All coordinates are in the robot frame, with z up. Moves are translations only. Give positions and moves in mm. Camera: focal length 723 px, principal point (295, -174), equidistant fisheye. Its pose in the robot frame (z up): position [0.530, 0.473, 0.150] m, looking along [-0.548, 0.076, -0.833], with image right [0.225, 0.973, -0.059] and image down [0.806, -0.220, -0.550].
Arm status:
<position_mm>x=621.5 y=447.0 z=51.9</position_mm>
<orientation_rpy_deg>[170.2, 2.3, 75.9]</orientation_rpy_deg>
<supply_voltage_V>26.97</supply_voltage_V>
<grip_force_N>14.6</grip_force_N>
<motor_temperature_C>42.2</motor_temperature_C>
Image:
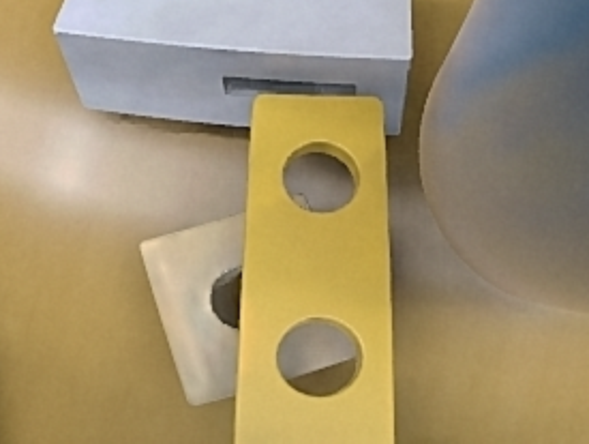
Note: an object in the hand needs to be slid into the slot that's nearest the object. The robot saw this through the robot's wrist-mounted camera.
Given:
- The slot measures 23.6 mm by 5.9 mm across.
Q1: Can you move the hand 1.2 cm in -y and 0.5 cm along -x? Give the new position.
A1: x=616.5 y=435.0 z=51.9
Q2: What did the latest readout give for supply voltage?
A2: 26.97 V
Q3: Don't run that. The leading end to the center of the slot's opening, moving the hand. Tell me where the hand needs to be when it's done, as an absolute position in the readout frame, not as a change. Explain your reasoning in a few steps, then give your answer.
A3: Now at x=621.5 y=447.0 z=51.9
Move by x=-2.8 y=-4.7 z=-0.7
x: 621.5 - 2.8 = 618.7
y: 447.0 - 4.7 = 442.3
z: 51.9 - 0.7 = 51.2
So: x=618.7 y=442.3 z=51.2
